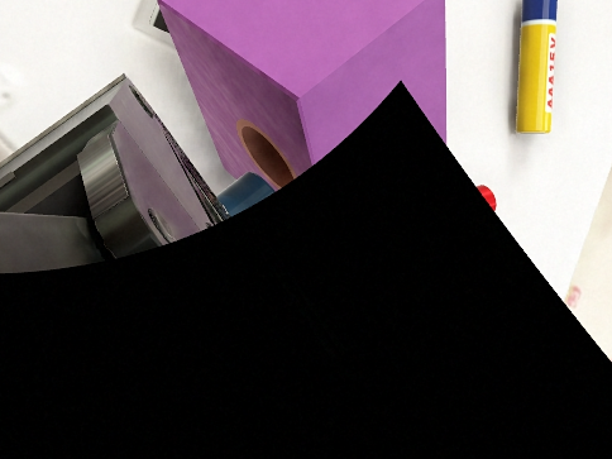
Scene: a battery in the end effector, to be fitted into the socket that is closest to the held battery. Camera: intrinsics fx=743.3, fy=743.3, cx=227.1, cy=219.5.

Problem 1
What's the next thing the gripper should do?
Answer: Shift the battery 7 mm up in the image and 13 mm away from the camera. Then guide it straight in.
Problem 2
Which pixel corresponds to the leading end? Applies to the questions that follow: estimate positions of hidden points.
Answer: [269, 196]
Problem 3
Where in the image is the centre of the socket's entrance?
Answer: [267, 159]
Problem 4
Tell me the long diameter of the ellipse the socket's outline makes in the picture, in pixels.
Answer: 80 px
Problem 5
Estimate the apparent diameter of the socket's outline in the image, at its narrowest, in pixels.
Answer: 23 px
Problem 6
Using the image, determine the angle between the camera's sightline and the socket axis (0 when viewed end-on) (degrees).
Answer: 73°
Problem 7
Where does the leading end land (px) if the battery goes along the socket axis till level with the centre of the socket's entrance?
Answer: [300, 171]
